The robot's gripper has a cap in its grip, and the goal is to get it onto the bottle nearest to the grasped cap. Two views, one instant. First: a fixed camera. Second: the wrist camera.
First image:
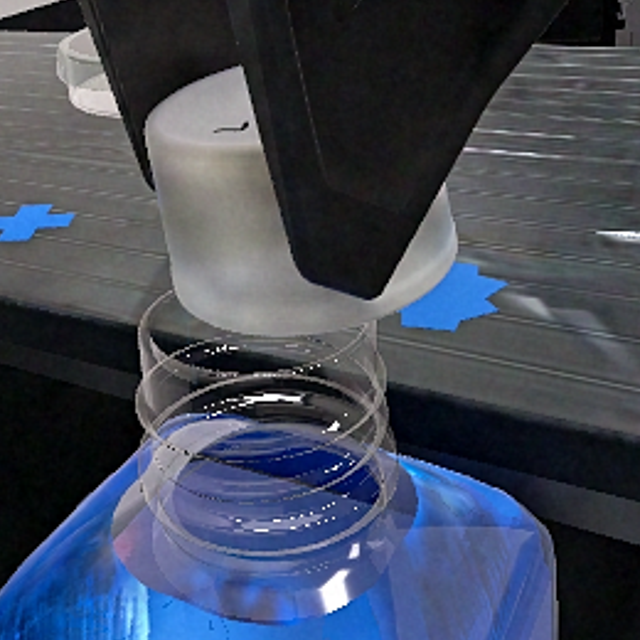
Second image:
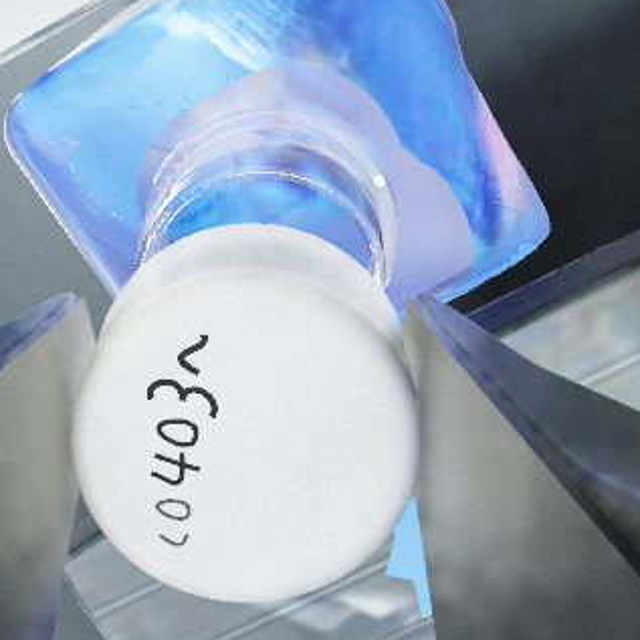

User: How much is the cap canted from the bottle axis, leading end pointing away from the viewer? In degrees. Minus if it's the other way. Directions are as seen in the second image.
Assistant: 7
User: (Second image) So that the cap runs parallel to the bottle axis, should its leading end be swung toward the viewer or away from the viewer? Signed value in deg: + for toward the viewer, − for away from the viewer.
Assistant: 7
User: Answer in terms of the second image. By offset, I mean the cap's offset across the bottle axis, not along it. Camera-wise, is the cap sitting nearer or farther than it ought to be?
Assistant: farther
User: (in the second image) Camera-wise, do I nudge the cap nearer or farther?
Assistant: nearer
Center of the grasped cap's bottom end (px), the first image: [312, 258]
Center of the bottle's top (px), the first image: [254, 315]
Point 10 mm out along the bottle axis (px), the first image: [248, 250]
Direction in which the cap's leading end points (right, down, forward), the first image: [0.21, 0.92, 0.32]
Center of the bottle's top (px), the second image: [259, 289]
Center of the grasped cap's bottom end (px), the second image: [253, 376]
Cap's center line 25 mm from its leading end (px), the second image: [248, 448]
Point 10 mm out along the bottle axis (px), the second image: [257, 317]
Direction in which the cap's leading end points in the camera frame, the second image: [-0.05, -0.30, 0.95]
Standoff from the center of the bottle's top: 0.60 cm
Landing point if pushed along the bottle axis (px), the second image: [255, 358]
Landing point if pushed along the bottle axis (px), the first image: [315, 296]
